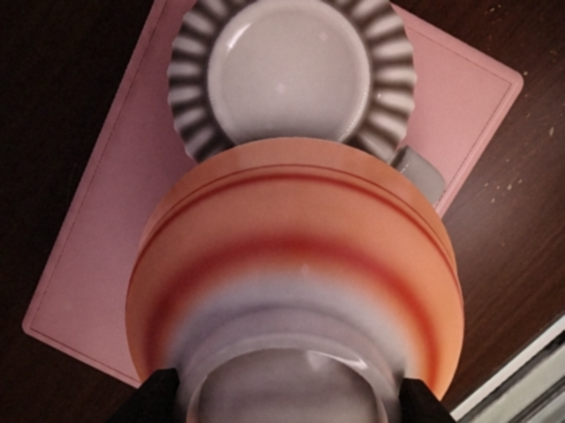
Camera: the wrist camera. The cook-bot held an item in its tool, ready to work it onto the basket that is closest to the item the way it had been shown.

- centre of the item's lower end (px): (293, 295)
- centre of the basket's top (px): (248, 217)
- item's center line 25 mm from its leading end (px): (290, 337)
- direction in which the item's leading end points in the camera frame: [0.05, -0.32, 0.95]
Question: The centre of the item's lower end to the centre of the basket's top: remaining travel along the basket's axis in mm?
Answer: Hard to tell from nearly end-on: about 74 to 97 mm. A look from the side would help.
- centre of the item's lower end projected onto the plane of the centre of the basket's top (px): (297, 239)
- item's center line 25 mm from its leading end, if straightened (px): (290, 327)
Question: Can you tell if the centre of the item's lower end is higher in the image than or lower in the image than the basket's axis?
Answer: lower
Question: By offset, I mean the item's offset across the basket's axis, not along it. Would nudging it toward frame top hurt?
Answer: No
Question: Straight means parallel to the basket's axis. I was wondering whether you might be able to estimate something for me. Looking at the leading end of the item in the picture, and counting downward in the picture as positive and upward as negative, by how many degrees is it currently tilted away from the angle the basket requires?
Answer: -8°
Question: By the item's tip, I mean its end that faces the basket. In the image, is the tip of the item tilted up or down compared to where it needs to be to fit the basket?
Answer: up
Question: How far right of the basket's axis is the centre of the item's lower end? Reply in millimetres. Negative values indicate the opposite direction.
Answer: 27
